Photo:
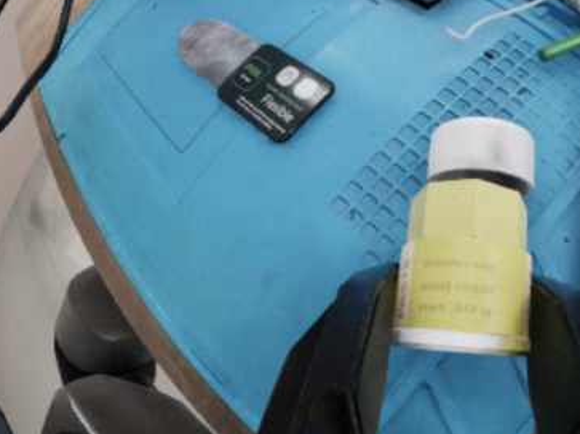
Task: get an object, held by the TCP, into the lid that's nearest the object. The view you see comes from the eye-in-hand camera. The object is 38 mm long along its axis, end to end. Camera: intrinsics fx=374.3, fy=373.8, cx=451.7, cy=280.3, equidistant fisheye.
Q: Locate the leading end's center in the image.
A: (469, 204)

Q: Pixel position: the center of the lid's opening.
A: (480, 188)

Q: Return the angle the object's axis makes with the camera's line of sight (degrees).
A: 67°

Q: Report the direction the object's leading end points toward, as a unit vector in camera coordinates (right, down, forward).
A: [0.08, -0.98, 0.19]

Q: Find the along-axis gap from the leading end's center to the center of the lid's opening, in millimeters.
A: 12 mm

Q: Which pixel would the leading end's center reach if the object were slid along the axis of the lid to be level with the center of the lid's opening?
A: (472, 163)

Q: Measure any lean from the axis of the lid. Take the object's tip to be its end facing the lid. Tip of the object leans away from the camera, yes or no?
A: Yes

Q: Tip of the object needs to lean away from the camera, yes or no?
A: No

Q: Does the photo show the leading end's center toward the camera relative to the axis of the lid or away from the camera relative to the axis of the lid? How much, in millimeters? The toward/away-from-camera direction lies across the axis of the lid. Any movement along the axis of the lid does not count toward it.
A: Toward, 20 mm

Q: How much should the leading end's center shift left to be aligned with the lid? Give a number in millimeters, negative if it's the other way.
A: -3

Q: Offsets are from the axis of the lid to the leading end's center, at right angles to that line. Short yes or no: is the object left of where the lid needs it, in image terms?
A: Yes

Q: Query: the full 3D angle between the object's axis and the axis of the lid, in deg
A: 7°
